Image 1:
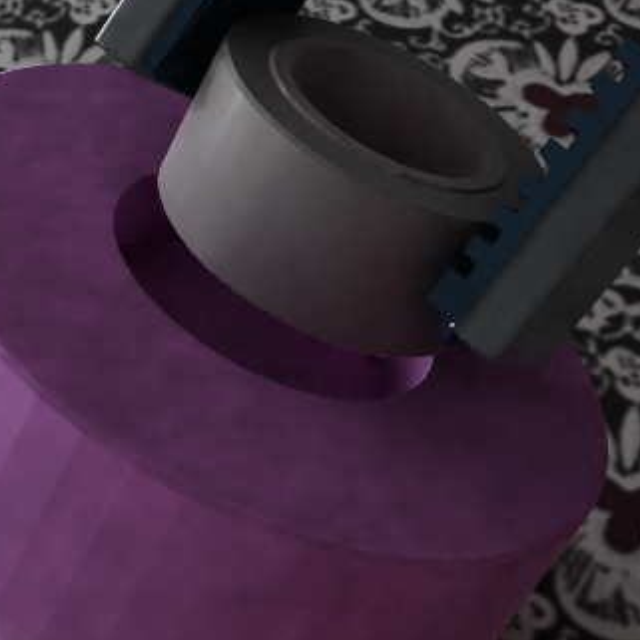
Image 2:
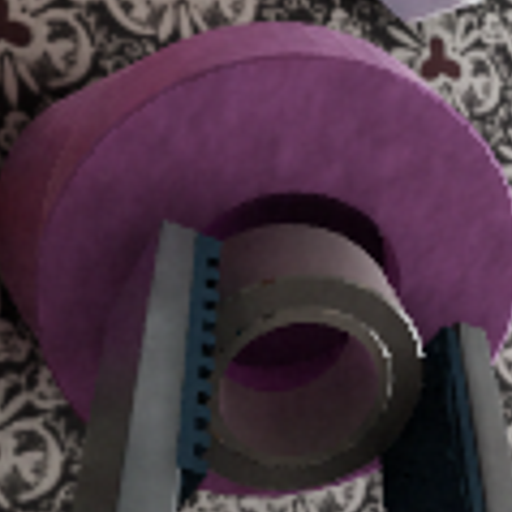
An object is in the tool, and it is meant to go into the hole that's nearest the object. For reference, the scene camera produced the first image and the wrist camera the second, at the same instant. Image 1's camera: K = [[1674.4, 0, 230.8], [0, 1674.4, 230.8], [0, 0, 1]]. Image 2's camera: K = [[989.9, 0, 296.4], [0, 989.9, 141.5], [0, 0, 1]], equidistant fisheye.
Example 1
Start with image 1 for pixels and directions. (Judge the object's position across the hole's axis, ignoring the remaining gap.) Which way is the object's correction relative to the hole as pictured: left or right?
Left
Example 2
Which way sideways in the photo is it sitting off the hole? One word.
right
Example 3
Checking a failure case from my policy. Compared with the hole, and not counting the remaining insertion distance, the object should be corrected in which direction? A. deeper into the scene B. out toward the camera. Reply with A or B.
B
